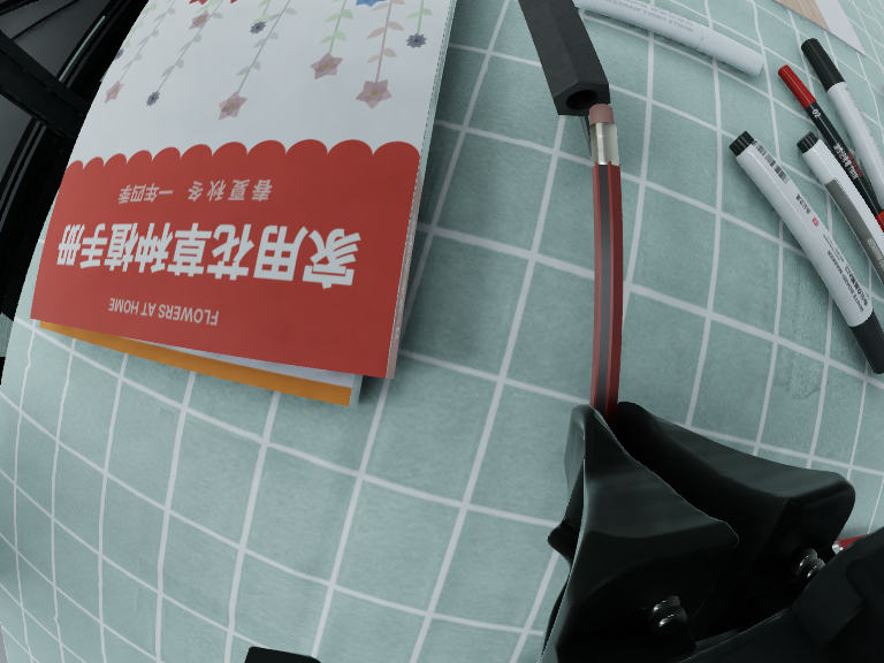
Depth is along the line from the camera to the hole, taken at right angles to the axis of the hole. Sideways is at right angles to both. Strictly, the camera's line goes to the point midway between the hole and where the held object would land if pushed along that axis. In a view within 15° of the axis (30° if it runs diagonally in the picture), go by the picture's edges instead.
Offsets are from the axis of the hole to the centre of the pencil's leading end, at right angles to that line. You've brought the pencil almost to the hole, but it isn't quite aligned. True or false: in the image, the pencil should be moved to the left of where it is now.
True
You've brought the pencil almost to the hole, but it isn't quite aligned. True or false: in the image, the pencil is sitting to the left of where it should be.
False
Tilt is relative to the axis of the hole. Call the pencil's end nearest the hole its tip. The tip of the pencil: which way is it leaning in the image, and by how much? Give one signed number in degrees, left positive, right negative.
-13°
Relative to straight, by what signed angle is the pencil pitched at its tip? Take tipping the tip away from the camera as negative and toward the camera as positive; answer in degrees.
+9°
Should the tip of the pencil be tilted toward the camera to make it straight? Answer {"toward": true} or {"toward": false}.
{"toward": false}
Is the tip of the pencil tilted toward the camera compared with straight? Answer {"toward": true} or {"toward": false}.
{"toward": true}
